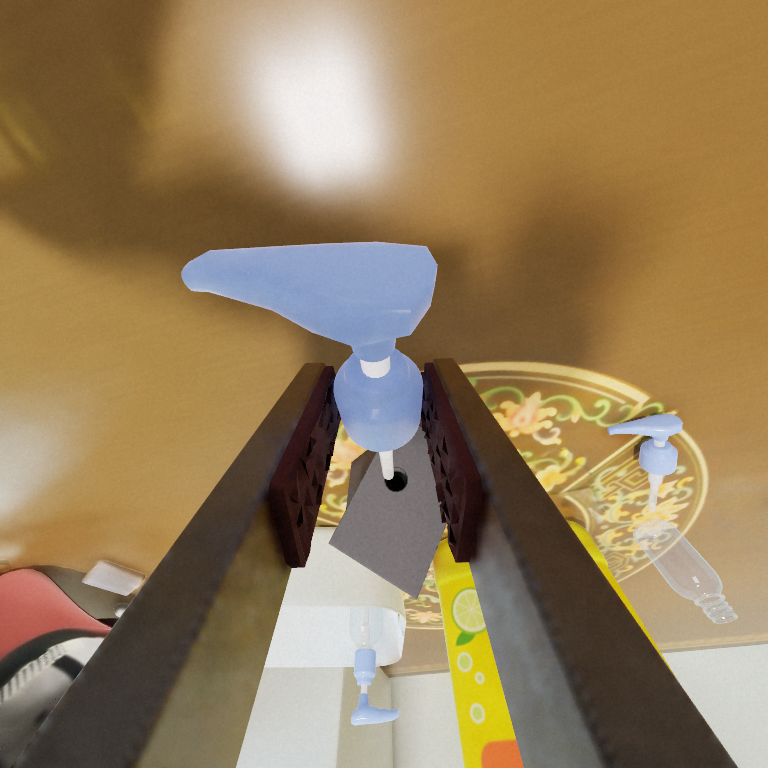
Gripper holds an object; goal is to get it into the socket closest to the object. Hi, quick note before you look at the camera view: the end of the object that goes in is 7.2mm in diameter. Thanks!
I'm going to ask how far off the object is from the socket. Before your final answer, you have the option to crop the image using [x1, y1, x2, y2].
[350, 420, 450, 520]
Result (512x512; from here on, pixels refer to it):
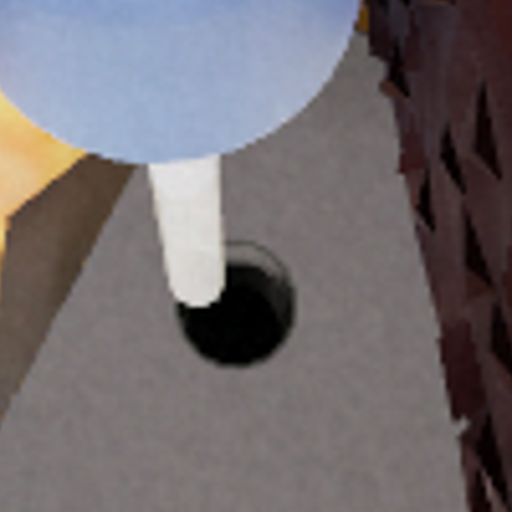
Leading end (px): [197, 277]
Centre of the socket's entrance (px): [235, 303]
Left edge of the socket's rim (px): [177, 303]
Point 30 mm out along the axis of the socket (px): [237, 267]

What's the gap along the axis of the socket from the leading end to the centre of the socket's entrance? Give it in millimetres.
Hard to tell when looking along the axis: roughly 19 to 36 mm. A side view would help.
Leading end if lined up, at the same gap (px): [237, 270]
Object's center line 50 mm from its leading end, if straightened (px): [180, 169]
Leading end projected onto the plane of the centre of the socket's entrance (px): [202, 309]

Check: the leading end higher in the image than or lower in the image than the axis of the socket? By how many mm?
Lower, 1 mm

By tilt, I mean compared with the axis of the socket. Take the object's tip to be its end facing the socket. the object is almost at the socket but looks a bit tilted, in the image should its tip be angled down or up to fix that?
its tip should be angled up.

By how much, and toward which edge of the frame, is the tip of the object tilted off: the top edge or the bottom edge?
9° toward the bottom edge

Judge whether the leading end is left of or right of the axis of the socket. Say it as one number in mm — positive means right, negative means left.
-3

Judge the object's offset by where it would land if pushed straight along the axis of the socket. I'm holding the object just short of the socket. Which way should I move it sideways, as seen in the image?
Right.
